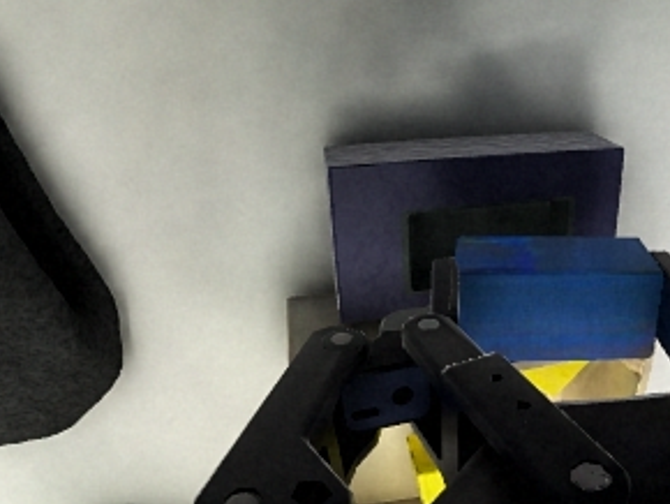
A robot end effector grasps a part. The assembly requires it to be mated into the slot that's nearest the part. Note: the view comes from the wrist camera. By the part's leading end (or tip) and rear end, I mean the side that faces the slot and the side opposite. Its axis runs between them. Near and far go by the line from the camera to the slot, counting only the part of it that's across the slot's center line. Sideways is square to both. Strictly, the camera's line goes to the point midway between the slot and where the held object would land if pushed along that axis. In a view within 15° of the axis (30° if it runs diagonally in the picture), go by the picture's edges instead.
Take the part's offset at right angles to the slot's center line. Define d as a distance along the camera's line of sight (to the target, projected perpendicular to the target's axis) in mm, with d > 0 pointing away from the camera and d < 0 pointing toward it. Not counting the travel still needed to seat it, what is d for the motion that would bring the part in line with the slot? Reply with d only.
-7.8
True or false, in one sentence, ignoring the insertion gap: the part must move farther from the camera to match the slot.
False, it must not move farther from the camera.
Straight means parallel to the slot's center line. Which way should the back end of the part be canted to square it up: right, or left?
It should be canted right.
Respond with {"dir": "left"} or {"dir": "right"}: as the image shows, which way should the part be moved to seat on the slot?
{"dir": "left"}
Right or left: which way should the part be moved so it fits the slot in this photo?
left
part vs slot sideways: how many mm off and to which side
7.4 mm, right
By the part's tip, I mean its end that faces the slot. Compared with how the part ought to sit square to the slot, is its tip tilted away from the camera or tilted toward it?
Away from the camera
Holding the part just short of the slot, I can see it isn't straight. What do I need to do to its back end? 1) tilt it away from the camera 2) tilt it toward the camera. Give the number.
1
